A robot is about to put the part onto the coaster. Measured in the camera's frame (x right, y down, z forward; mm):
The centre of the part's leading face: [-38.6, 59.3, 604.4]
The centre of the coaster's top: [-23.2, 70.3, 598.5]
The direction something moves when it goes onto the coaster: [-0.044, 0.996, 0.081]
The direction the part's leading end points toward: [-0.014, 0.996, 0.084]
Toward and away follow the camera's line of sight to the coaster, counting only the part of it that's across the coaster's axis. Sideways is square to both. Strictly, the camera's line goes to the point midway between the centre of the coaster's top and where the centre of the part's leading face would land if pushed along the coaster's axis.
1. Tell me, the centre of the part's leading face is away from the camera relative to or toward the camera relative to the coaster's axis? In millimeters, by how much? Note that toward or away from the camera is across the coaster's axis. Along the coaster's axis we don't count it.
away, 7 mm
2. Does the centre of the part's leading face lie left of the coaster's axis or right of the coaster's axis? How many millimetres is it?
left, 16 mm
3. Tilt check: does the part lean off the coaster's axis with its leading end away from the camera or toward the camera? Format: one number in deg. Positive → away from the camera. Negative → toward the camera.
0.1
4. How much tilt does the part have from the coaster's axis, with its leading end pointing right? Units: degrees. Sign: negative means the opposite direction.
1.7
